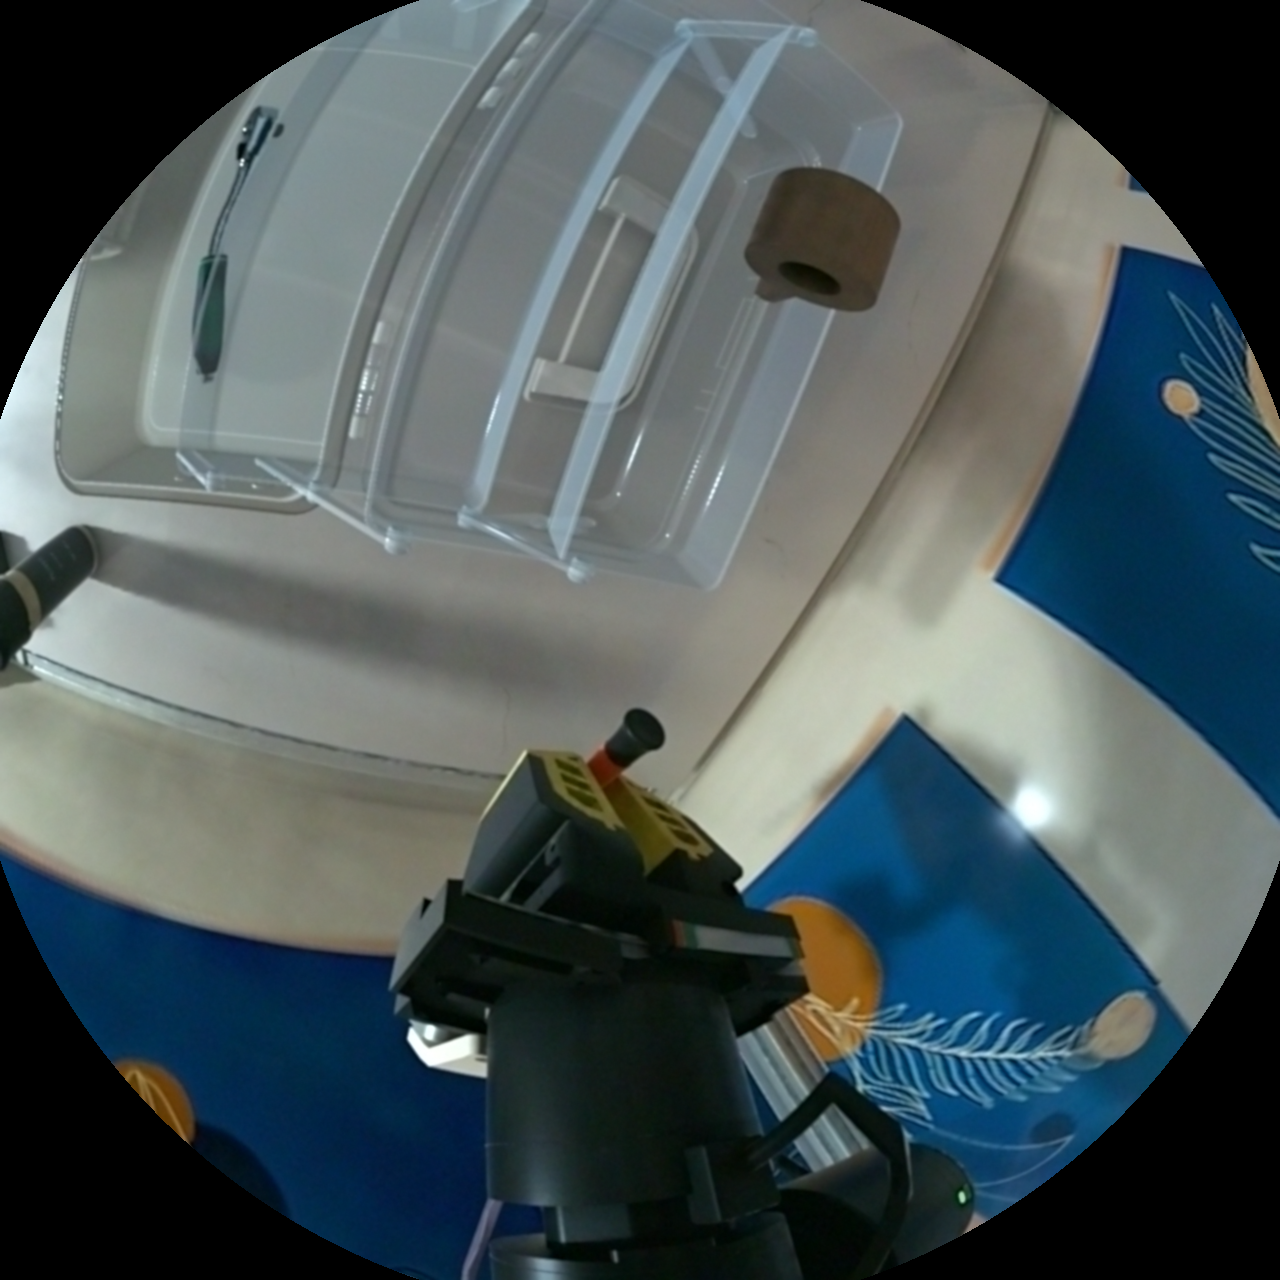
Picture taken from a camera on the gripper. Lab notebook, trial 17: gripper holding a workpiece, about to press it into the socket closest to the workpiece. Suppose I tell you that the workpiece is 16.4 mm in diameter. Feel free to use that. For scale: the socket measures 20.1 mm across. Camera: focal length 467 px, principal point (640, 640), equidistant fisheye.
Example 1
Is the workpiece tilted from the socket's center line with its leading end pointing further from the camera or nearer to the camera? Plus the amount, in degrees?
5° nearer
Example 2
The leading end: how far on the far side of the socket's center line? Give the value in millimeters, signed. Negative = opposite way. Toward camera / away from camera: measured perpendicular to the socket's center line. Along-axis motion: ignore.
-16
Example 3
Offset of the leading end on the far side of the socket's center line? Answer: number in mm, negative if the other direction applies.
-16
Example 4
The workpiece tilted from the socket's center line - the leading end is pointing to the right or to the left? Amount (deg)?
18° right
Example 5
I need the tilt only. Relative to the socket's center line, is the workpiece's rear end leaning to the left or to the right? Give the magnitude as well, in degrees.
18° left
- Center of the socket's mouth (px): (809, 278)
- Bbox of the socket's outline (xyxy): [777, 261, 841, 295]
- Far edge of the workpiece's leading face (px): (653, 712)
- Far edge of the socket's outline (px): (806, 289)
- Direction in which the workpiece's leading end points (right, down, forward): [0.57, -0.65, -0.50]
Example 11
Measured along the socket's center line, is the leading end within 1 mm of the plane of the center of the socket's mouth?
No
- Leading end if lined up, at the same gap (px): (642, 697)
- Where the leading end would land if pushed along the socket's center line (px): (834, 266)
